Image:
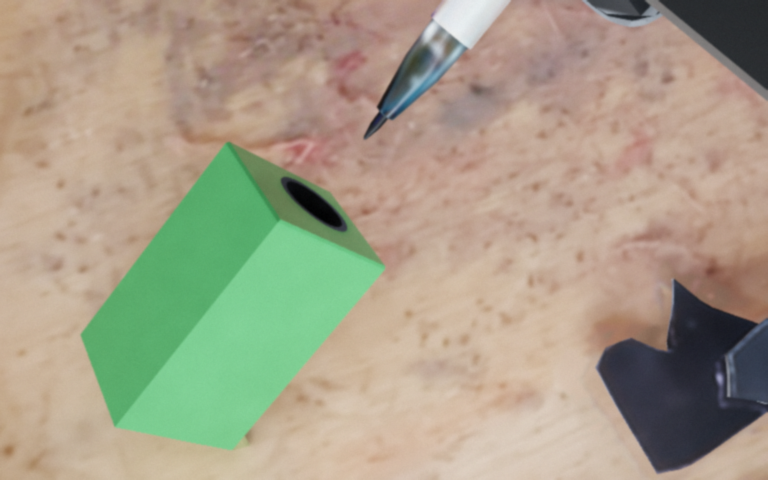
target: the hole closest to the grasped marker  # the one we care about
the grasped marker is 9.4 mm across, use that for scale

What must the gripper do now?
Shift the grasped marker 3 mm away from the camera. Then slide it straight in.
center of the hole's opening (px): (314, 204)
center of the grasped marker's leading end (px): (363, 139)
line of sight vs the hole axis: 75°
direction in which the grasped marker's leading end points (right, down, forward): [-0.63, 0.74, 0.23]
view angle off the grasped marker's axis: 80°
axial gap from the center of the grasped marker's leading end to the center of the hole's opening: 16 mm
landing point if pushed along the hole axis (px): (310, 206)
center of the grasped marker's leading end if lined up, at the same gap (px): (367, 138)
